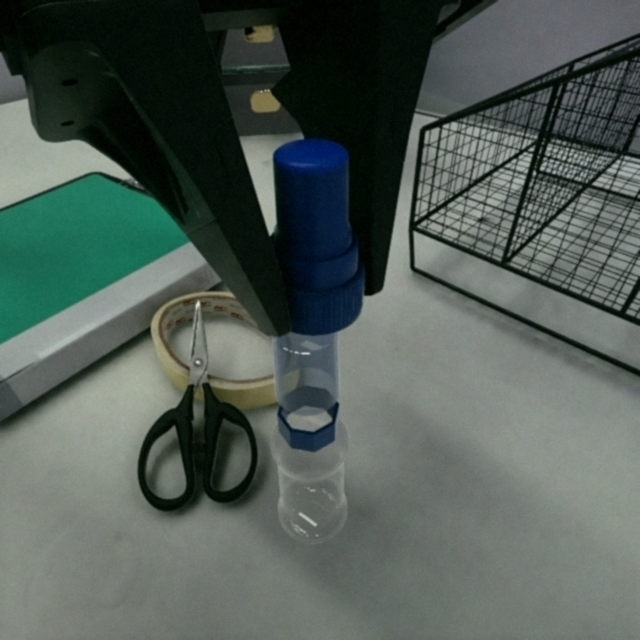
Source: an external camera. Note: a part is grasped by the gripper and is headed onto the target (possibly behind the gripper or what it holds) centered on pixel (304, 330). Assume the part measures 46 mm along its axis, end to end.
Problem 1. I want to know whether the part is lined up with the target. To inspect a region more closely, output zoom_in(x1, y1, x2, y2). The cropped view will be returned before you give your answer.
zoom_in(120, 90, 410, 380)
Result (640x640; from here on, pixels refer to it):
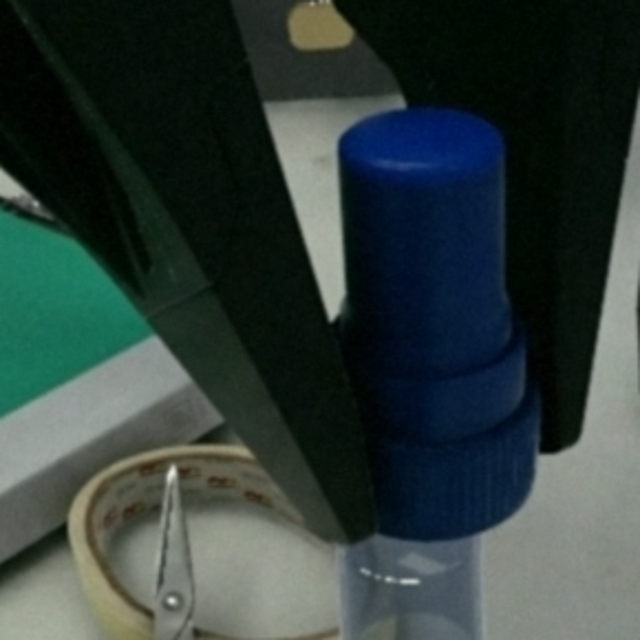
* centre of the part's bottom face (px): (430, 472)
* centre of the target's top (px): (408, 530)
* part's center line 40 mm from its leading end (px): (421, 181)
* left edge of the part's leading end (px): (325, 476)
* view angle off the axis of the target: 47 degrees
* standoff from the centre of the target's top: 10.6 mm
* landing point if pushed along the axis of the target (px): (431, 531)
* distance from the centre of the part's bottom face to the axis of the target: 3.3 mm
